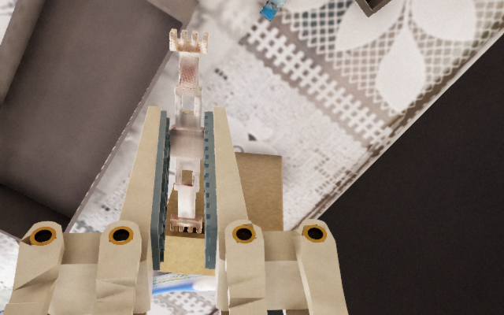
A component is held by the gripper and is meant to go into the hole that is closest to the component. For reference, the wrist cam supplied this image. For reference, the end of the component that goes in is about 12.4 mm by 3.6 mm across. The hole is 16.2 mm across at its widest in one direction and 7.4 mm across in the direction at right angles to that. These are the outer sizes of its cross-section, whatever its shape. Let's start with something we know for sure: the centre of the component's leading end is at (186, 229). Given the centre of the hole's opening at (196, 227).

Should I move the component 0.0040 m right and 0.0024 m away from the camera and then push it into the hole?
Yes. It's already straight, so go ahead.
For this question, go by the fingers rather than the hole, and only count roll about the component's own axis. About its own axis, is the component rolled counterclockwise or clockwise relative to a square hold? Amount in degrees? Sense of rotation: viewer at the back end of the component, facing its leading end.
Clockwise, 8 degrees
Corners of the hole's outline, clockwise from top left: (178, 220), (216, 223), (214, 234), (174, 231)
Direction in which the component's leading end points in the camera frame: [-0.08, 0.86, 0.51]
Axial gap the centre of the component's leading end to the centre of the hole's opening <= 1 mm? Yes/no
Yes
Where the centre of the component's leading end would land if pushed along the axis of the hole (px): (186, 231)
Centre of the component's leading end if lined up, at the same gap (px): (196, 226)
